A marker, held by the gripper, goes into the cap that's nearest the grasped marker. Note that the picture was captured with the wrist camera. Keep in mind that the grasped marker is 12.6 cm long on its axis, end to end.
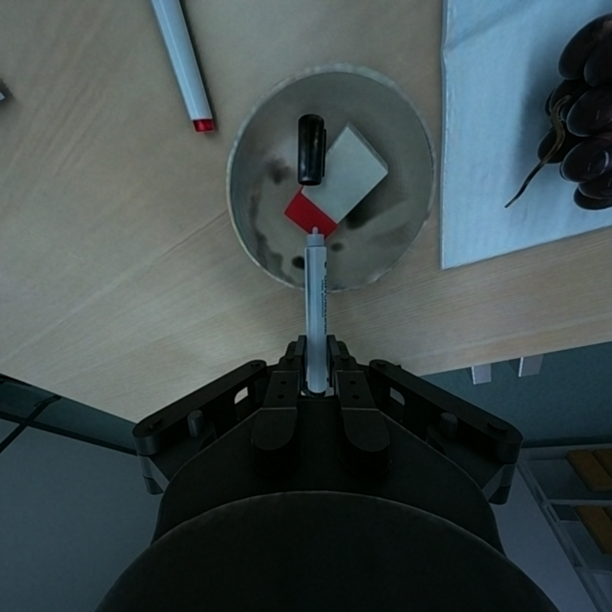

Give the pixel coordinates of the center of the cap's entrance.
[309, 183]
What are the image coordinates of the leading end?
[315, 226]
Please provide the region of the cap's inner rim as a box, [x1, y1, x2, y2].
[299, 180, 320, 185]
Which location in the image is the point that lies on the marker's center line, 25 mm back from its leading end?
[315, 265]
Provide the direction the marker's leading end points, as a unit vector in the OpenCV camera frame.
[-0.02, -0.98, -0.22]
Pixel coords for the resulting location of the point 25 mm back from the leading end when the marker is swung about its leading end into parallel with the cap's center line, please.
[313, 264]
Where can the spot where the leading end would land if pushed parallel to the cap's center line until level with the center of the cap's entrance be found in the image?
[316, 184]
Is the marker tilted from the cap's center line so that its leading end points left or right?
left
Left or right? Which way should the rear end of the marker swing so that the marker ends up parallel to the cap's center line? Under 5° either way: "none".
none
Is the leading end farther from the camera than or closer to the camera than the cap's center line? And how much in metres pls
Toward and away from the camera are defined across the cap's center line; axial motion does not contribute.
Can't tell exactly from this view: probably between 0.007 m closer and 0.005 m farther. I'd look again from closer, or from another side.
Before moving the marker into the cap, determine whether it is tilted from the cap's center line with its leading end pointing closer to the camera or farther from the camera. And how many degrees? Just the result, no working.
7° farther
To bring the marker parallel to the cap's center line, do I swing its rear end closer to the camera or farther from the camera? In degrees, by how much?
7° farther
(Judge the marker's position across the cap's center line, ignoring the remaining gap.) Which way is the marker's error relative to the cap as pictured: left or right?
Right
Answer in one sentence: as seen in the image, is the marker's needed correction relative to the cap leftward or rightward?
Its needed correction is leftward.
